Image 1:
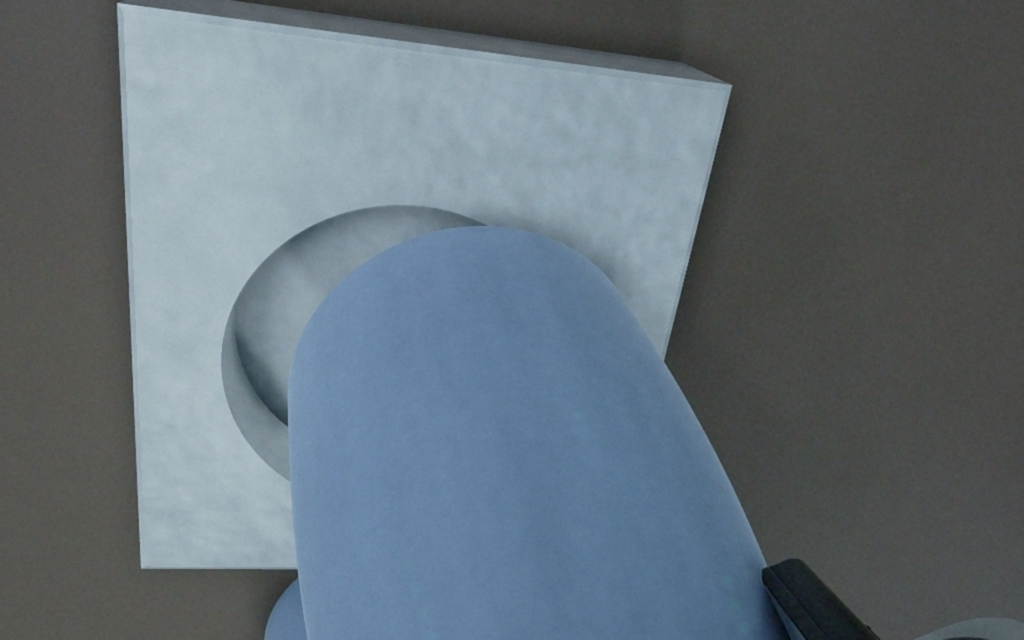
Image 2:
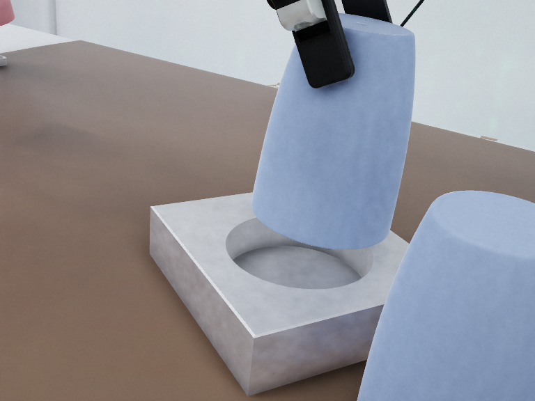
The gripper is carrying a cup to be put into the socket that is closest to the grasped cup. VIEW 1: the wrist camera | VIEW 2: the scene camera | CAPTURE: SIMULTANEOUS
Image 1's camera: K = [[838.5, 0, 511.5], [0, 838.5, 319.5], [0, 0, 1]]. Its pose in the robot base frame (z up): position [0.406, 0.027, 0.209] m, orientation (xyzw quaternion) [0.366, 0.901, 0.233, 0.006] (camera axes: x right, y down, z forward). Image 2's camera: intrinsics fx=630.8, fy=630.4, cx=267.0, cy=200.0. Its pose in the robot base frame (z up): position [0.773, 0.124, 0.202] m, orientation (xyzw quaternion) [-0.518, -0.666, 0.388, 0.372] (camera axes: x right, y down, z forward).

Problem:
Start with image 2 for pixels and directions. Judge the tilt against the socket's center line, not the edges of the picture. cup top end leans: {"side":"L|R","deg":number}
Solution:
{"side":"R","deg":4}
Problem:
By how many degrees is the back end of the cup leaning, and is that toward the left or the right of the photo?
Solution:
4°, toward the right.
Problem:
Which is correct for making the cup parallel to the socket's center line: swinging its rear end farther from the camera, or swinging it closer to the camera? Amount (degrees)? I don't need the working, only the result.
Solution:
1 degree closer
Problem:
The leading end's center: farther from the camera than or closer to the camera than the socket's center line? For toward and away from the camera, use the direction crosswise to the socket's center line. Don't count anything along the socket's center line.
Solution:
farther
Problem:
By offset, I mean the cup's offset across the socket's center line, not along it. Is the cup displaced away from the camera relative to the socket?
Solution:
Yes
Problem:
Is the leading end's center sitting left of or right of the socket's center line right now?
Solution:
right
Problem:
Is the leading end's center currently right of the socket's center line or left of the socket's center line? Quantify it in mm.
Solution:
9 mm right
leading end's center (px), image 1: (470, 390)
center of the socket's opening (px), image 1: (401, 370)
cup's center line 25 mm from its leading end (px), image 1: (492, 458)
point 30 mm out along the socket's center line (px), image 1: (407, 440)
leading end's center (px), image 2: (320, 214)
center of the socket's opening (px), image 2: (299, 247)
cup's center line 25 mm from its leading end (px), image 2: (329, 173)
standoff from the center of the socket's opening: 16 mm
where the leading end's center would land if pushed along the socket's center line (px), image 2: (316, 239)
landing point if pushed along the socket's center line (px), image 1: (462, 356)
